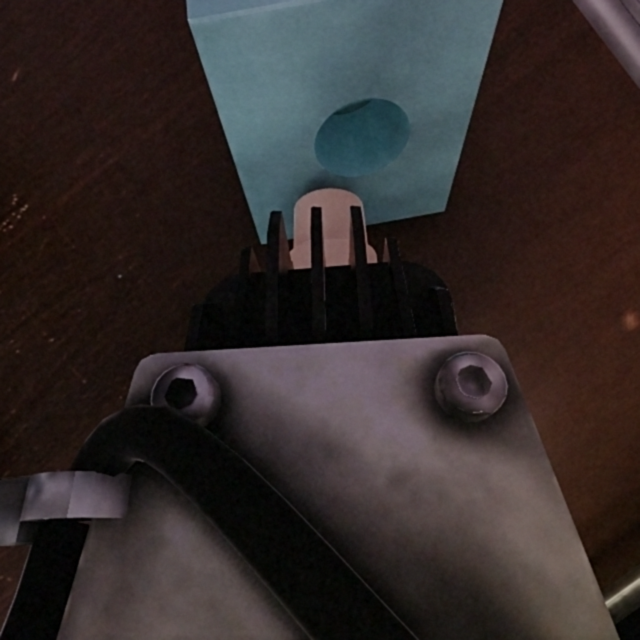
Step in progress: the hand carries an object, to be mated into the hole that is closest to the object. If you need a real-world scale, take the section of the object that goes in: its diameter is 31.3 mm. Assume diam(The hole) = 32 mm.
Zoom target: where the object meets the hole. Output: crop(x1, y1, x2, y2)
crop(210, 80, 490, 360)
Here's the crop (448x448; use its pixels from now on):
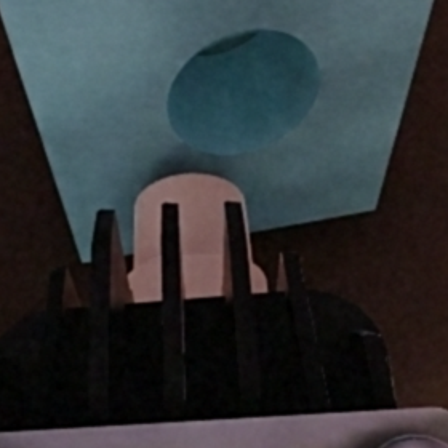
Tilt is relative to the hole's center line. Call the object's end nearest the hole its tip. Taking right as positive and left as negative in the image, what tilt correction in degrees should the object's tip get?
-9°
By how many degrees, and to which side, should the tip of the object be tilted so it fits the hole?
9° to the left
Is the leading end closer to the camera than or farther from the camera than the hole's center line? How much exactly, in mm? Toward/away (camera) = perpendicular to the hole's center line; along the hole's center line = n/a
16.5 mm farther
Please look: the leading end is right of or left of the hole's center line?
left
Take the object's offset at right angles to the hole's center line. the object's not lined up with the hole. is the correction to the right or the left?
to the right
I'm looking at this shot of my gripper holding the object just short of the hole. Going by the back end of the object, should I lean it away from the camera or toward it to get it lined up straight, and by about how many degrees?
Toward the camera, 6°
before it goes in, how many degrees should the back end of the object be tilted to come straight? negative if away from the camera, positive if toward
+6°
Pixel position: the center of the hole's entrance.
(243, 98)
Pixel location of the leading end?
(189, 203)
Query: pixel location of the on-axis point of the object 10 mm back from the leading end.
(191, 242)
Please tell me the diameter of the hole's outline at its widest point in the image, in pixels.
160
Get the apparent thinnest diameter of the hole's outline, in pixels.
117
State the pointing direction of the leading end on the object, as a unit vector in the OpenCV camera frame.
[-0.04, -0.95, 0.31]
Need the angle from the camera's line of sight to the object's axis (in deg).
58
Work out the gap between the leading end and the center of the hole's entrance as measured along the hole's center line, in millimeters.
8.9
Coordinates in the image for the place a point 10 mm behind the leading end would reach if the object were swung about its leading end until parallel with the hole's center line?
(197, 239)
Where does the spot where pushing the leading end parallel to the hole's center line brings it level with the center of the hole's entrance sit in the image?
(182, 172)
